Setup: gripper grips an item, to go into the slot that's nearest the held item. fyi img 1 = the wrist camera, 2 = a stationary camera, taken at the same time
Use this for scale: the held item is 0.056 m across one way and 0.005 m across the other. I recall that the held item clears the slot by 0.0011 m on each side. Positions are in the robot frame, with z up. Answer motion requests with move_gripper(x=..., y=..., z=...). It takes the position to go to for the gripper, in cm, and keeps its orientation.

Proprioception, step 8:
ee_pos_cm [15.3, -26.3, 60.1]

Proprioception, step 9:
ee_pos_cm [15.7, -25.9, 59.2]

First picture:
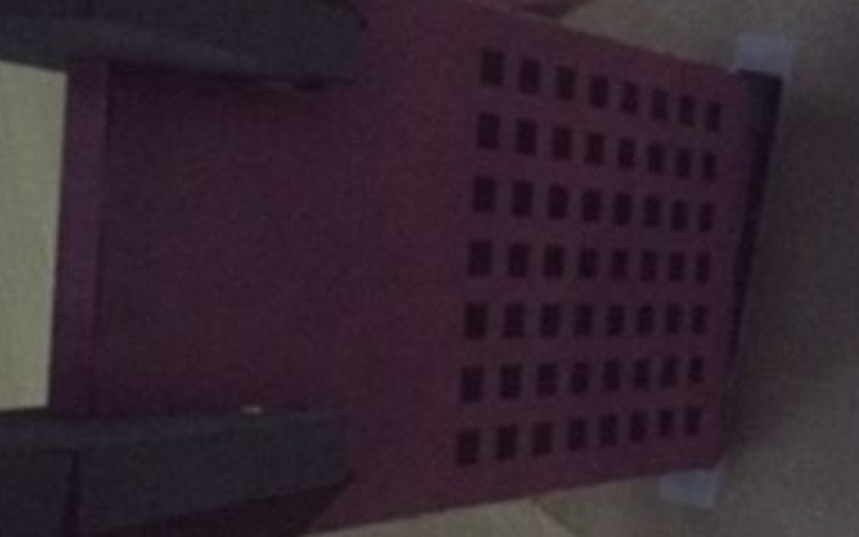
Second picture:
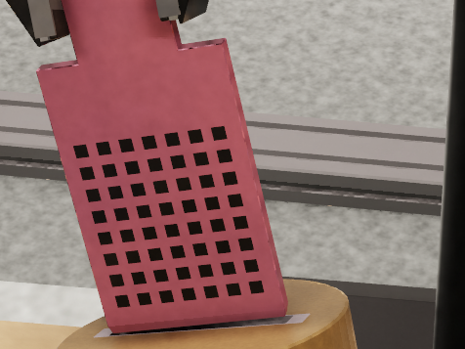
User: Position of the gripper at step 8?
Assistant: [15.3, -26.3, 60.1]
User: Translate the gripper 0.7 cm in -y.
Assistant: move_gripper(x=15.7, y=-26.6, z=59.2)
